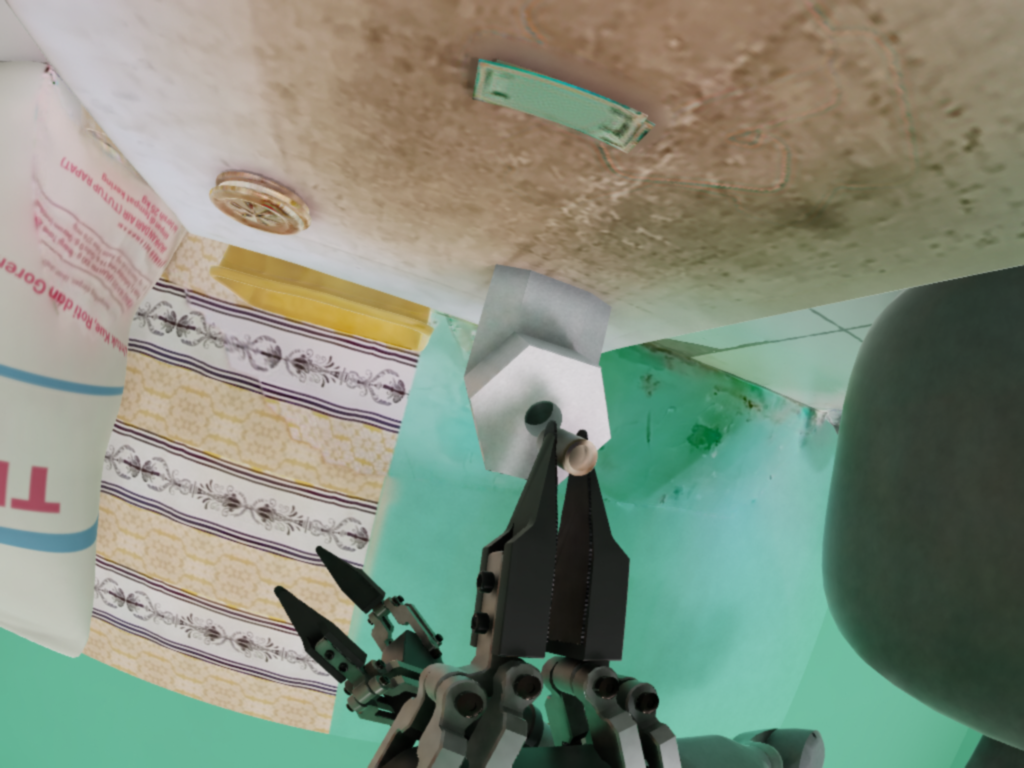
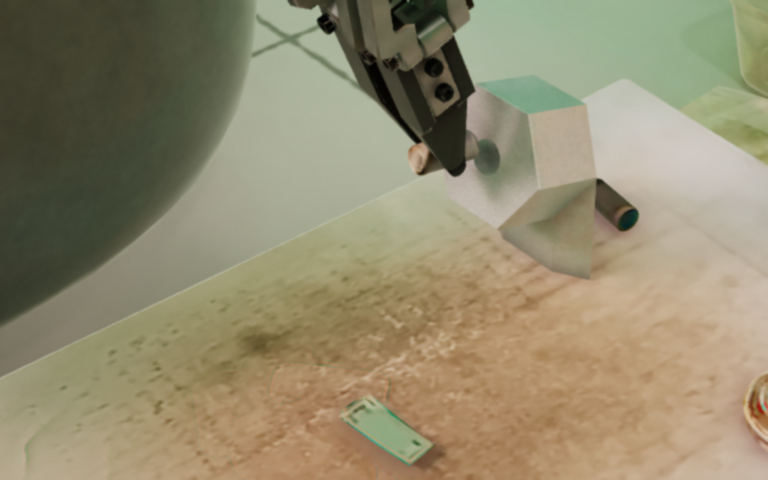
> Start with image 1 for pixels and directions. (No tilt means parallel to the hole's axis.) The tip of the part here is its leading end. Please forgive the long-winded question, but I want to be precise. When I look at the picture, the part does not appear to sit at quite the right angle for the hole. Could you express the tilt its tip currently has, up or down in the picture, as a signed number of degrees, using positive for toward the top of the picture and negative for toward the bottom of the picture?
-8°
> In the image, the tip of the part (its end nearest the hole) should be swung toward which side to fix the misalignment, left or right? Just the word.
right
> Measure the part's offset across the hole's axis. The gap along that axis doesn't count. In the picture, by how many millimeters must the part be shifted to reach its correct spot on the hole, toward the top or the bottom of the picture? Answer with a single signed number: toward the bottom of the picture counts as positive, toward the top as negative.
-5 mm
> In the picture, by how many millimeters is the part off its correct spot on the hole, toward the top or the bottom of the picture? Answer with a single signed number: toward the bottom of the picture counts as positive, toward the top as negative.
+5 mm
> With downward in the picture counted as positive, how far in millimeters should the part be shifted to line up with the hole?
-5 mm
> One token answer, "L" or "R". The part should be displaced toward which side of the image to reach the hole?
L
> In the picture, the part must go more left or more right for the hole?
More left
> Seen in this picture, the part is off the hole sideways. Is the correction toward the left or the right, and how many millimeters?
Toward the left, 1 mm
